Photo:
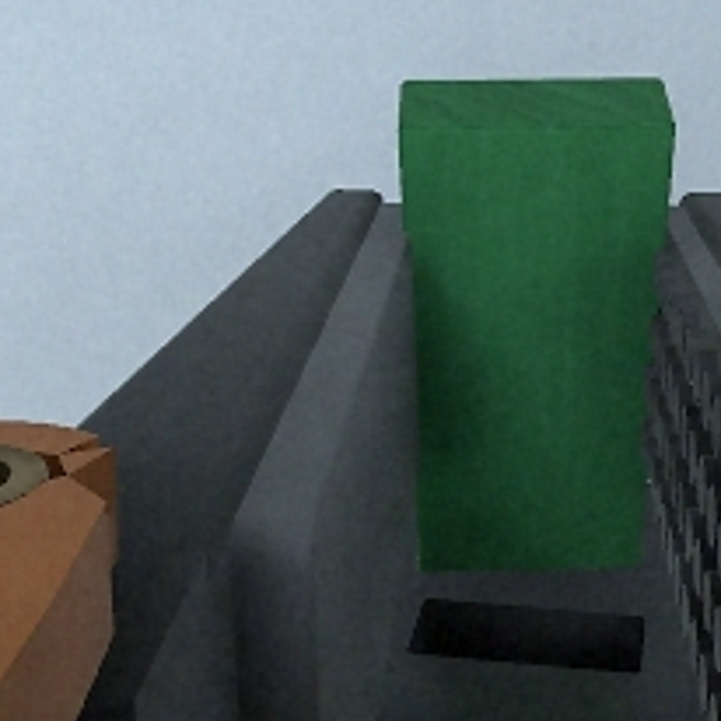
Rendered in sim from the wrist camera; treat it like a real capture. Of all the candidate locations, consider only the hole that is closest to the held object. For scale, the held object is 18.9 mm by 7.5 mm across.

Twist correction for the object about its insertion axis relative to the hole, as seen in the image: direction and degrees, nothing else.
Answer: clockwise 10°
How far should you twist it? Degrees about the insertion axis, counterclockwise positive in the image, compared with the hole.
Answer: -10
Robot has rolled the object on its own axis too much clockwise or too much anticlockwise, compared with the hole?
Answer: anticlockwise
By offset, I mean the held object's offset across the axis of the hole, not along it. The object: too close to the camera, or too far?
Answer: Too far
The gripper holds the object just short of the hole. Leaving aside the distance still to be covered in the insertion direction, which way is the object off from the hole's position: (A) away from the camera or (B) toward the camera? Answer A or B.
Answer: A
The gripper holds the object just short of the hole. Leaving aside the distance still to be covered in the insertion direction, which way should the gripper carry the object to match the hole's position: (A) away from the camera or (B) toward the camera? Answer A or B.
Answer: B
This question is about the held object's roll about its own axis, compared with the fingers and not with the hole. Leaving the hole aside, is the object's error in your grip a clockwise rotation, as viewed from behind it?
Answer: No
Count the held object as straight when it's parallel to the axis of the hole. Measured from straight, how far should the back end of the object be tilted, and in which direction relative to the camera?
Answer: 12°, away from the camera
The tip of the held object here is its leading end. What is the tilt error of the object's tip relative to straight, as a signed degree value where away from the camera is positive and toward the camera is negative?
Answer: +12°
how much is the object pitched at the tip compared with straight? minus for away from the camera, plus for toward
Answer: -12°
